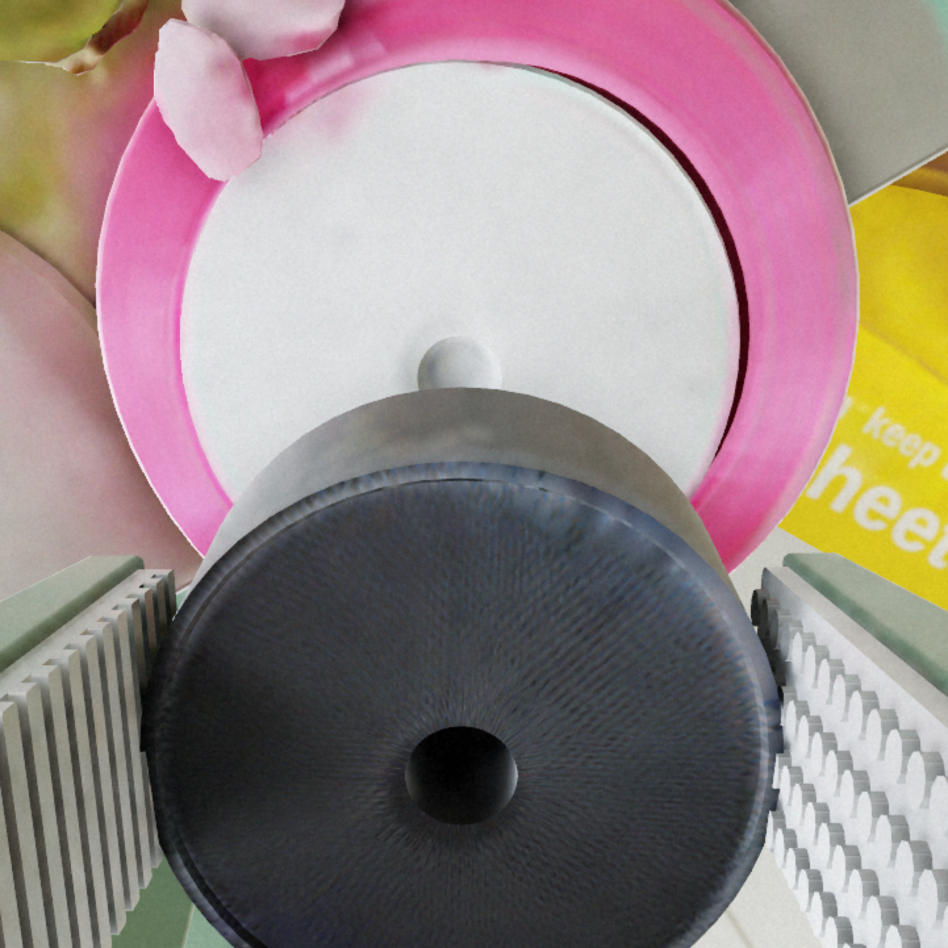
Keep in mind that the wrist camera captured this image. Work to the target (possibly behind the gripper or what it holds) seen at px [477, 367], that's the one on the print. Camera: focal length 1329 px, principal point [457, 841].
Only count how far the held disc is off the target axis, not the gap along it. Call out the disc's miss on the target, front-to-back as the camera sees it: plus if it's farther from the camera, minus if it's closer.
+15.9 mm
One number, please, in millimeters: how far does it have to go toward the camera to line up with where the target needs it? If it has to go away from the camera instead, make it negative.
+15.9 mm
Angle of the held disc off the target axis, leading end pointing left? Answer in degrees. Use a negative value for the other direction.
0
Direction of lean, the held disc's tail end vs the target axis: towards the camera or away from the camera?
Towards
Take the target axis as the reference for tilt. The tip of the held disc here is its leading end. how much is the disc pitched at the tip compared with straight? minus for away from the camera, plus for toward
-9°
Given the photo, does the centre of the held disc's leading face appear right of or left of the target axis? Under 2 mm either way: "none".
none
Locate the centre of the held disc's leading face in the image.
[462, 665]
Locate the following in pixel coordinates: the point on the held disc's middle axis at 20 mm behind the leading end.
[461, 764]
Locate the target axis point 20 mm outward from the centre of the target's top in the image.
[477, 446]
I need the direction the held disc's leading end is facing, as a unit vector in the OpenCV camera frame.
[0.01, -0.52, 0.86]
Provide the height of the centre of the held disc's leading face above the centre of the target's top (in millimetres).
33.0 mm
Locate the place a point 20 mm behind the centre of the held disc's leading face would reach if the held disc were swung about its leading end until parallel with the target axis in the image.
[460, 796]
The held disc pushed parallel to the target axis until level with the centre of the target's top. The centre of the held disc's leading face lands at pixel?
[464, 507]
